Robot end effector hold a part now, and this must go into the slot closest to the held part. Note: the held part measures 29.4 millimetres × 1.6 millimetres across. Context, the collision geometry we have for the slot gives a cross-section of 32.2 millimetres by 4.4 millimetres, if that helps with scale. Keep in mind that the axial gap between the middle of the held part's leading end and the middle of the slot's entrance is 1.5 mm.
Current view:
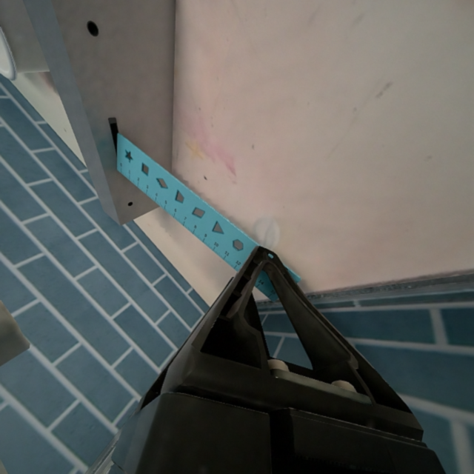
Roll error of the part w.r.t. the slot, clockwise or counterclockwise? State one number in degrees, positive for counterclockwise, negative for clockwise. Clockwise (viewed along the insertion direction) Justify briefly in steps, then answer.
Across its leading end, its midline runs from (117, 169) to (118, 132)
Matched to the slot, that would run from (121, 169) to (114, 132)
So it's rolled about 12° clockwise
Final answer: -12
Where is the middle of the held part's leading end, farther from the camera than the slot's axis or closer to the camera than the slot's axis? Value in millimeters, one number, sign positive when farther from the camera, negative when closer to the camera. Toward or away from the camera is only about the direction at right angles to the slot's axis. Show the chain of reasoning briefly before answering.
Leading end at (118, 152), slot at (117, 146)
Gap along the axis ≈ 1.5 mm
Pushed straight in, it lands at (116, 151)
Its miss has a component of 2.6 px farther from the camera
Scale that way ≈ 1.32 px/mm
Offset = 2.6 / 1.32 = 2.0 mm
Final answer: 2.0
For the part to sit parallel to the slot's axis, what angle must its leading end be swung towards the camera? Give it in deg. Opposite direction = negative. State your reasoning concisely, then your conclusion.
Leading end at (118, 152)
50 mm back along its center line: (163, 190)
If it were straight, that would be at (163, 188)
The difference has a component of 0.9 px farther from the camera
At about 0.92 px/mm, that's 0.9 / 0.92 = 1.0 mm
Its tail end leans asin(1.0 / 50) = 1° that way, so its leading end points closer to the camera
Final answer: -1
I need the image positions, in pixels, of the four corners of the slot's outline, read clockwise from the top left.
(109, 123), (116, 122), (124, 164), (119, 165)
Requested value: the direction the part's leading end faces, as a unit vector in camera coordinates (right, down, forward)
[-0.77, -0.62, 0.15]
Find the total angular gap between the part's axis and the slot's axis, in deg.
1
